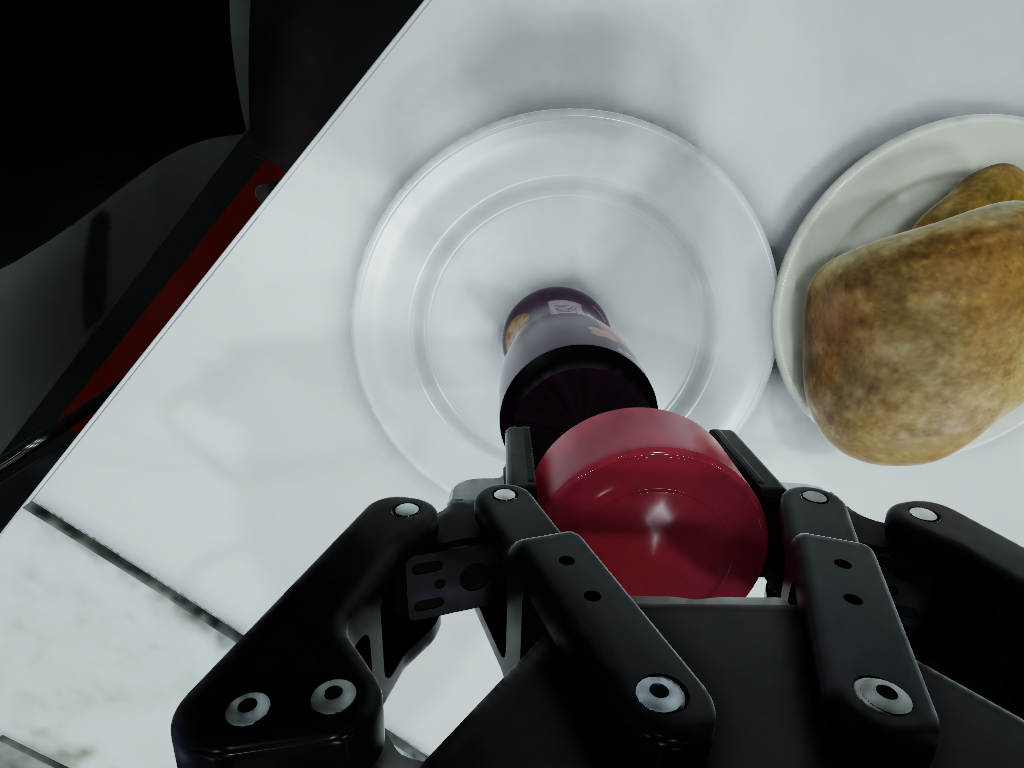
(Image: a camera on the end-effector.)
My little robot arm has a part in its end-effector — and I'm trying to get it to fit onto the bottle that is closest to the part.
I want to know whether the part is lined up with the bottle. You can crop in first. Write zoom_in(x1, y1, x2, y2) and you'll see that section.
zoom_in(460, 280, 820, 640)
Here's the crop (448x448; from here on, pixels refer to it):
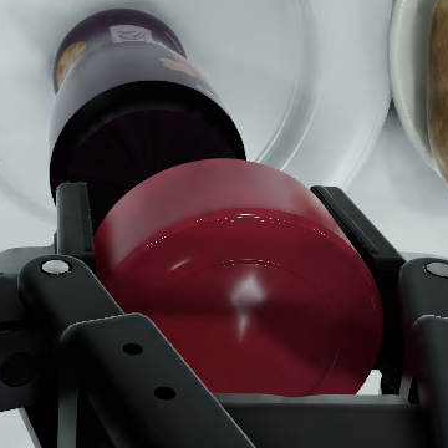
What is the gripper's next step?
Shift the part 6.7 mm to the left and 4.2 mm nearer to the camera. Then guide it straight on.
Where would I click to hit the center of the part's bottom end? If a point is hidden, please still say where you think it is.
(212, 275)
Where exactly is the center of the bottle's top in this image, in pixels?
(153, 194)
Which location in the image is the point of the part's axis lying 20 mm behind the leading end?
(234, 338)
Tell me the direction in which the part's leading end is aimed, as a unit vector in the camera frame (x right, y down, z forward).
[0.00, -0.36, 0.93]
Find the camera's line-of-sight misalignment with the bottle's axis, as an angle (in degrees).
25.4°
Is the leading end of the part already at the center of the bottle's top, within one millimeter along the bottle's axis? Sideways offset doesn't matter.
No
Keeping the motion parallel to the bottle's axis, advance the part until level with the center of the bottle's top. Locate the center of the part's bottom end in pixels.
(185, 201)
